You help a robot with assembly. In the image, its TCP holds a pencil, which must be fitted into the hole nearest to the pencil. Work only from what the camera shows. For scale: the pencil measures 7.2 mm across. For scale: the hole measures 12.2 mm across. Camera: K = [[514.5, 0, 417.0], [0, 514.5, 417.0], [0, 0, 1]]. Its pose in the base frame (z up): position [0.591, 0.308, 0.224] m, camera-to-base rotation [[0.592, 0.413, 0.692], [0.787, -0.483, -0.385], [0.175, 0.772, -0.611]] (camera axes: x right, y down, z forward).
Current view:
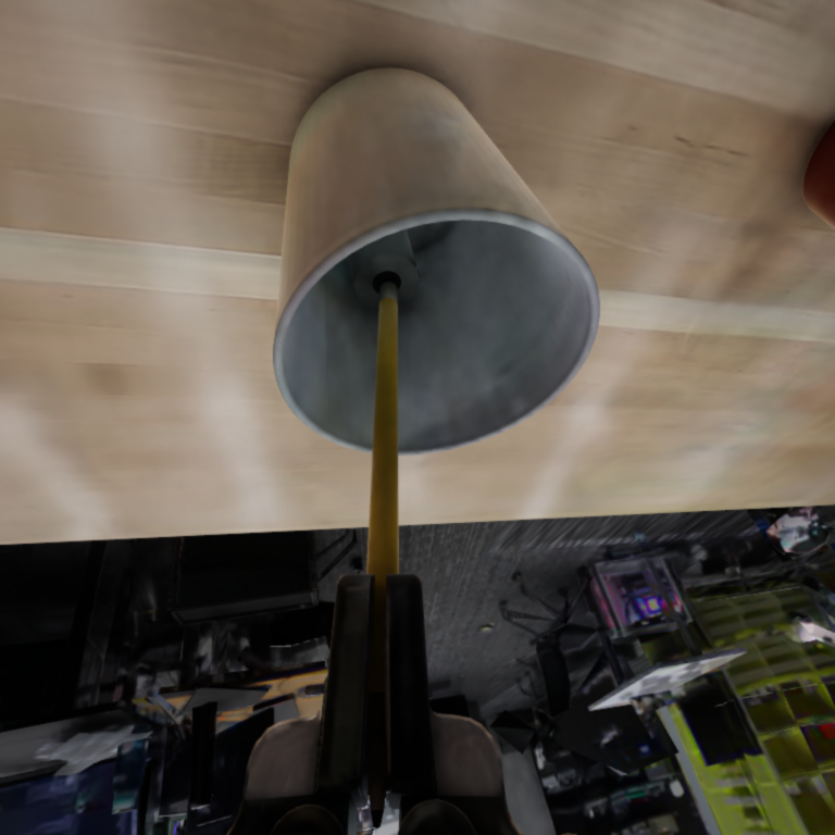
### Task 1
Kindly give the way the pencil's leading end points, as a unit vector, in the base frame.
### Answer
[0.22, 0.01, -0.98]
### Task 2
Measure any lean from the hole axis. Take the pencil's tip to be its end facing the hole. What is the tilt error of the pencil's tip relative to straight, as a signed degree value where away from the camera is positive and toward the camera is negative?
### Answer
+11°
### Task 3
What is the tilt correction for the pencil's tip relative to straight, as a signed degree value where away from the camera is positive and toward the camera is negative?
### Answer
-11°
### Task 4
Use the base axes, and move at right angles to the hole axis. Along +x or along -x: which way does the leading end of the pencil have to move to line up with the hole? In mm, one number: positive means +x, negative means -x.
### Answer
0.2
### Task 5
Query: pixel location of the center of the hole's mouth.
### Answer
(386, 283)
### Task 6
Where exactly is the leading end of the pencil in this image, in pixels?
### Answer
(388, 287)
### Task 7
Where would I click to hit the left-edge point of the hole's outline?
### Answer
(372, 286)
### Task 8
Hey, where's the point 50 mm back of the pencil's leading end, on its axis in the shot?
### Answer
(387, 357)
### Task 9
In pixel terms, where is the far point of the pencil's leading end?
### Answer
(390, 294)
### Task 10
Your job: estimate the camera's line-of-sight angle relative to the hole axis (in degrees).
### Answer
37 degrees
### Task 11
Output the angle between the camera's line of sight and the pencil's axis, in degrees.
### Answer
28 degrees
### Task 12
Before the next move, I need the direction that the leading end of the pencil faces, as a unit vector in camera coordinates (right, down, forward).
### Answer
[-0.03, -0.67, 0.74]
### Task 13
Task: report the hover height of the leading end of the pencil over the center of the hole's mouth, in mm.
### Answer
3.6 mm
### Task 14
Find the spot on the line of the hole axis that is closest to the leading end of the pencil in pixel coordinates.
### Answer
(388, 288)
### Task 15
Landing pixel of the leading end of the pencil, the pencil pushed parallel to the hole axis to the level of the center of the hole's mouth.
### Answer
(387, 282)
